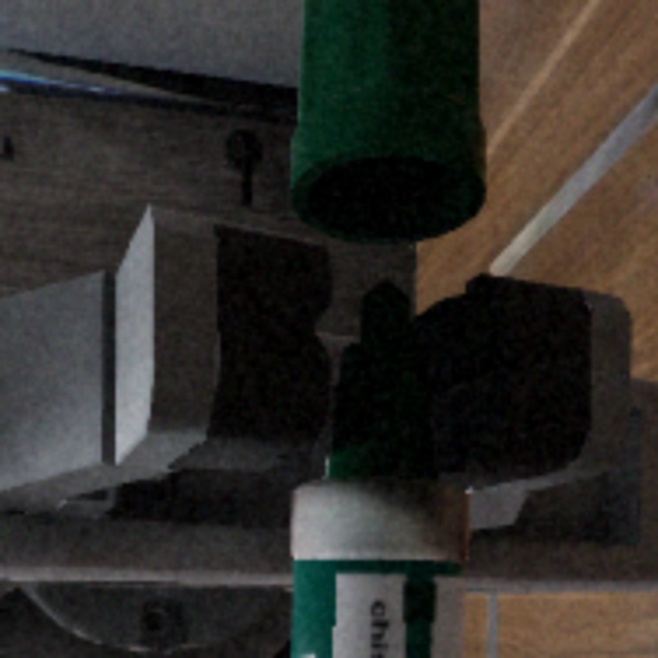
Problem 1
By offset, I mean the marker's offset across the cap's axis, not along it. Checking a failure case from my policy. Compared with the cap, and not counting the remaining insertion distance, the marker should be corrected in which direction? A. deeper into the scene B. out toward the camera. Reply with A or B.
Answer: B
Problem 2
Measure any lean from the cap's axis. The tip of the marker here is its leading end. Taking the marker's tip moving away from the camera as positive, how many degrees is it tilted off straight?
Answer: -2°
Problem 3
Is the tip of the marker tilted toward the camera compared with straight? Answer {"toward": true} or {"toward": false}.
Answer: {"toward": true}
